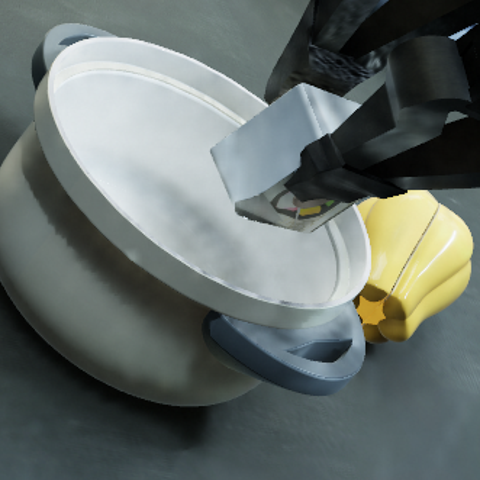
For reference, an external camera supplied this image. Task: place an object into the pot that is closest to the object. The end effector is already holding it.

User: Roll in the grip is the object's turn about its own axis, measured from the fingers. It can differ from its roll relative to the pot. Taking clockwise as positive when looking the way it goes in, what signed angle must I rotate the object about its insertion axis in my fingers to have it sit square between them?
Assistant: 12°
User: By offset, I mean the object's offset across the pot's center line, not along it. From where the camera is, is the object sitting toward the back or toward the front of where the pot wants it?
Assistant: front
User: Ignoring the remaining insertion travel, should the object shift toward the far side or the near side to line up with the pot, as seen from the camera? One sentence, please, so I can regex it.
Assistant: It should shift toward the far side.
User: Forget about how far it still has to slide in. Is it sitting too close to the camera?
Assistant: Yes
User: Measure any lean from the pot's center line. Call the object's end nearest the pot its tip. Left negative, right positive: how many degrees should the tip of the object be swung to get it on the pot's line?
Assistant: 15°
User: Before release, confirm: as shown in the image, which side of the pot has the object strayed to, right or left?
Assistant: Right
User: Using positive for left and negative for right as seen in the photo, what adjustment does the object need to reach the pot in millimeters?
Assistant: +15.6 mm
